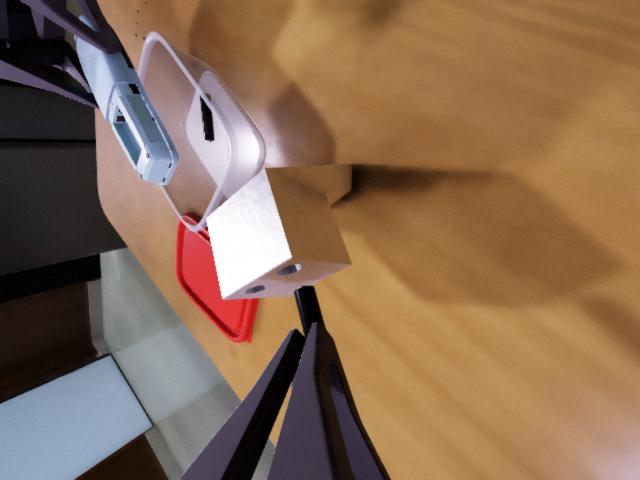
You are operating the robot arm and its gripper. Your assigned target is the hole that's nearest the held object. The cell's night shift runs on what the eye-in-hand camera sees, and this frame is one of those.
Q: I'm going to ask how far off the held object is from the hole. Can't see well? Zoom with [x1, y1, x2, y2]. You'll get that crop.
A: [230, 250, 330, 350]
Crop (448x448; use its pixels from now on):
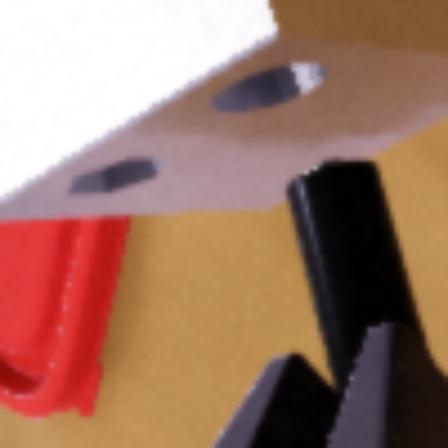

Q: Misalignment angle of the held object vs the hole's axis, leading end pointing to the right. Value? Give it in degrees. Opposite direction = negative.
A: 2

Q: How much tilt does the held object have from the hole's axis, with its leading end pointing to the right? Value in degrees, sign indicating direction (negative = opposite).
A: 2

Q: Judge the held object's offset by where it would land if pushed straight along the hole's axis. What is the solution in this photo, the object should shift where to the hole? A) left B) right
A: A

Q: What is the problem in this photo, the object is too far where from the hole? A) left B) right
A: B

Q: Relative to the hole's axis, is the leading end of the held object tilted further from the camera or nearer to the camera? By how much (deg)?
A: 1° nearer
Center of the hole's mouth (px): [268, 89]
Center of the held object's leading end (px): [327, 162]
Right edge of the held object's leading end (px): [372, 150]
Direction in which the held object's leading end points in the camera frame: [-0.27, -0.90, 0.35]
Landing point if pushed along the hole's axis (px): [301, 78]
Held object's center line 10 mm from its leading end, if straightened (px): [355, 252]
